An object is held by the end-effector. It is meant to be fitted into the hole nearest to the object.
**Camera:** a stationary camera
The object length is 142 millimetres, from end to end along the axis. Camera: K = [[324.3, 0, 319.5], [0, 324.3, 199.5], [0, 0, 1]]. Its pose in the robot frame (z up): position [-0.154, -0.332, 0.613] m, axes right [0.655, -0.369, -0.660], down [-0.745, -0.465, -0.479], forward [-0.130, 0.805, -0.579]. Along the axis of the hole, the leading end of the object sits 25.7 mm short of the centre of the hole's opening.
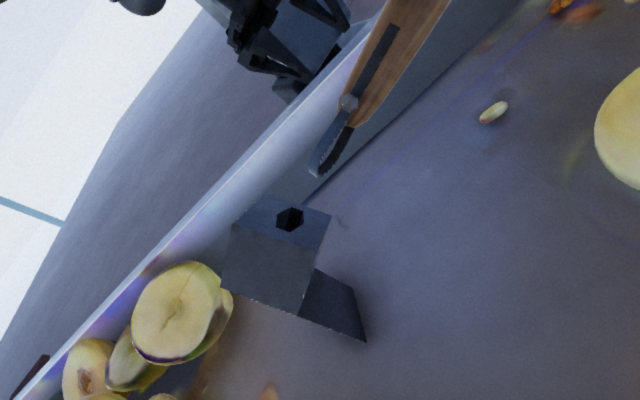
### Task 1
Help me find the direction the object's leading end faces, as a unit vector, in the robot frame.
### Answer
[-0.97, 0.03, -0.22]

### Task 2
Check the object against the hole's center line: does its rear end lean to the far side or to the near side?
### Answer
far side

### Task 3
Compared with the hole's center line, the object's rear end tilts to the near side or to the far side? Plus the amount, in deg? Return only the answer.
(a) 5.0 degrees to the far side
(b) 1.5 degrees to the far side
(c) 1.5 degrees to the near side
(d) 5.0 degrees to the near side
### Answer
a

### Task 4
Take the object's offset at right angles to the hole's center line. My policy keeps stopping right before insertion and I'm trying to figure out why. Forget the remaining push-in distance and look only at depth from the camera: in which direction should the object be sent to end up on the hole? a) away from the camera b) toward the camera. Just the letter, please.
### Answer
a

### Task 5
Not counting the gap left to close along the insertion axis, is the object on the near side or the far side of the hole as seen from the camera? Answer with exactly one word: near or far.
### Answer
near

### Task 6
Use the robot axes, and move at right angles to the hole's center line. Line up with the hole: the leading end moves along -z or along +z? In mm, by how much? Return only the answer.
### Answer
+z, 0.7 mm

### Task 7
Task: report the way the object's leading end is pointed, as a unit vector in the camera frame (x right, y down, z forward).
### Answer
[-0.50, 0.82, 0.28]

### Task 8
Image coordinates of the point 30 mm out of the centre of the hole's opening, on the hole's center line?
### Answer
(307, 156)

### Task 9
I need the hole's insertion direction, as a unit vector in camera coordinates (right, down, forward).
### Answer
[-0.27, 0.88, 0.39]

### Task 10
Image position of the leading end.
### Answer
(314, 175)

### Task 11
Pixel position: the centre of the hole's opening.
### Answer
(290, 218)

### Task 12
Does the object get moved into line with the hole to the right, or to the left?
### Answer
left

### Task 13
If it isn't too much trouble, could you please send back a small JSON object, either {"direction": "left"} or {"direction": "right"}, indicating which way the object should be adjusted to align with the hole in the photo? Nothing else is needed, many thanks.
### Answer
{"direction": "left"}

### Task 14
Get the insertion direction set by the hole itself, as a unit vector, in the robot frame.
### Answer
[-0.88, 0.00, -0.47]

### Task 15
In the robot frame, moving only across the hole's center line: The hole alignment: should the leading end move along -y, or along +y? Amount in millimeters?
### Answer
+y, 9.7 mm

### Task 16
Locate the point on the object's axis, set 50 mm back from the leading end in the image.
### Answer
(385, 55)

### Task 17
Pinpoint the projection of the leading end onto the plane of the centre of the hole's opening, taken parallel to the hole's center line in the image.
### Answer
(299, 230)

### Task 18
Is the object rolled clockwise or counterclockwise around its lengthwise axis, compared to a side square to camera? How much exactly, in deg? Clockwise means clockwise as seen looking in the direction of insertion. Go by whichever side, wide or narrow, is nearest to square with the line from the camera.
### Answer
clockwise, 18.6 degrees

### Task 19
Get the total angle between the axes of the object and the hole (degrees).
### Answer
15.1 degrees
